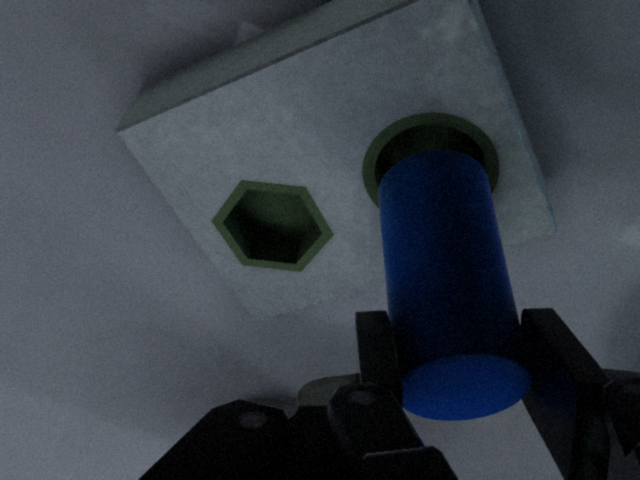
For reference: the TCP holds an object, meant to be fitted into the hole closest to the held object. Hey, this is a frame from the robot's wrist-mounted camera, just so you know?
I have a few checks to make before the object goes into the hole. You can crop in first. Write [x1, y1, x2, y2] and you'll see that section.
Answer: [170, 30, 550, 410]
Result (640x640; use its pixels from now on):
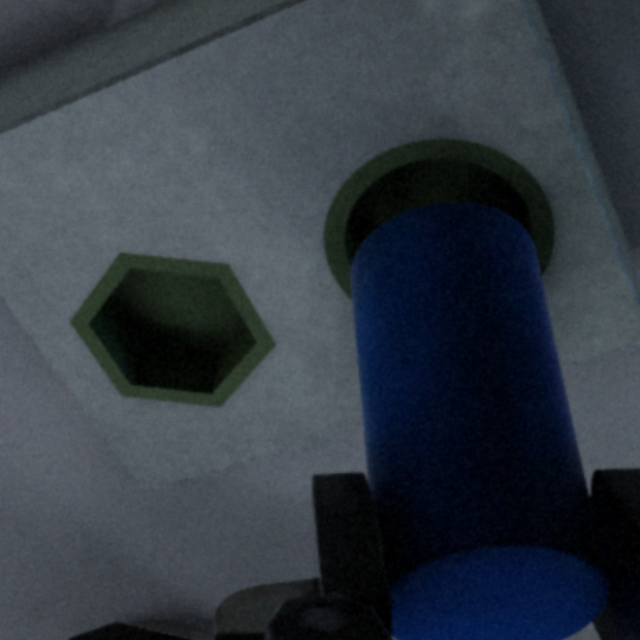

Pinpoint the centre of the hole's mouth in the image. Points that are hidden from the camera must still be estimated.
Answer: x=437, y=240

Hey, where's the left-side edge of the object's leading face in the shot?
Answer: x=350, y=278

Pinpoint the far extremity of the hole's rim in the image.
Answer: x=439, y=316

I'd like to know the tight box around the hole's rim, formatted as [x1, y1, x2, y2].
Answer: [344, 158, 532, 315]

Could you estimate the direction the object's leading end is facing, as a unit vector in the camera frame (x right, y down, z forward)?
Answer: [-0.01, -0.76, 0.65]

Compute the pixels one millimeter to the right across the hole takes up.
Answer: 6.2

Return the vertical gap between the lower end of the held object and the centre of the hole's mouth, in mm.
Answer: 5

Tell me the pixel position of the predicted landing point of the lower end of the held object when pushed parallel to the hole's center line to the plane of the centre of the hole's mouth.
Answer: x=441, y=250

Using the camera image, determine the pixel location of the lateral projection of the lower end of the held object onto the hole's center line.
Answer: x=438, y=258

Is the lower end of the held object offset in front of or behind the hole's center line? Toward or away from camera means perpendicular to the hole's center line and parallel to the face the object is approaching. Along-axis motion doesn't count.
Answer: behind

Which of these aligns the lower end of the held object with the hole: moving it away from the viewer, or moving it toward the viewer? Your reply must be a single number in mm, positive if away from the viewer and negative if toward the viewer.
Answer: -2

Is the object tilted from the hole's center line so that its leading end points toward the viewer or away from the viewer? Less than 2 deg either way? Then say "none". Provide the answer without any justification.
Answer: toward

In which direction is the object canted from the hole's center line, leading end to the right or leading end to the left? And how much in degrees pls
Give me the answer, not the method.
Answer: 5 deg left

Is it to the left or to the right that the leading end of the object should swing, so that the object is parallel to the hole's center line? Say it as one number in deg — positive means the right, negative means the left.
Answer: +5
